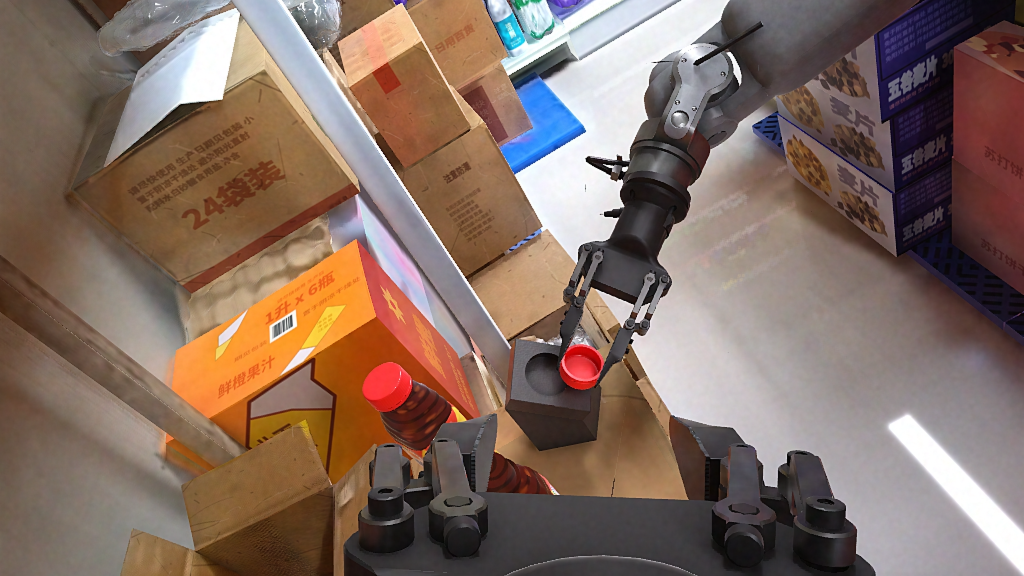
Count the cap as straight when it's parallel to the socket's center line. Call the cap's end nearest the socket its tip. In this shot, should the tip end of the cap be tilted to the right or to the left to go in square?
It should be tilted to the left.
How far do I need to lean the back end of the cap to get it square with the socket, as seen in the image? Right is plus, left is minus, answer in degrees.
5°
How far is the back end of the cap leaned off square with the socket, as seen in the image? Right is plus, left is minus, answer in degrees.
-5°
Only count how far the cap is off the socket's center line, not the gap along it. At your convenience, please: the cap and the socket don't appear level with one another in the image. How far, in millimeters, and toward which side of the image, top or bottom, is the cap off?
Toward the bottom, 3.4 mm
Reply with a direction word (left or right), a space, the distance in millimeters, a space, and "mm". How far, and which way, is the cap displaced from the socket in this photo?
right 26.4 mm
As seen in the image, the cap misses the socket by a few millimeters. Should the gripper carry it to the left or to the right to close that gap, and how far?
To the left, 26.4 mm
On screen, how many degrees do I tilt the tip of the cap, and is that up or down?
8°, up
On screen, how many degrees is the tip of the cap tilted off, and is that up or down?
8°, down
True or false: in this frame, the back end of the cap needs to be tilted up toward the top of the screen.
False
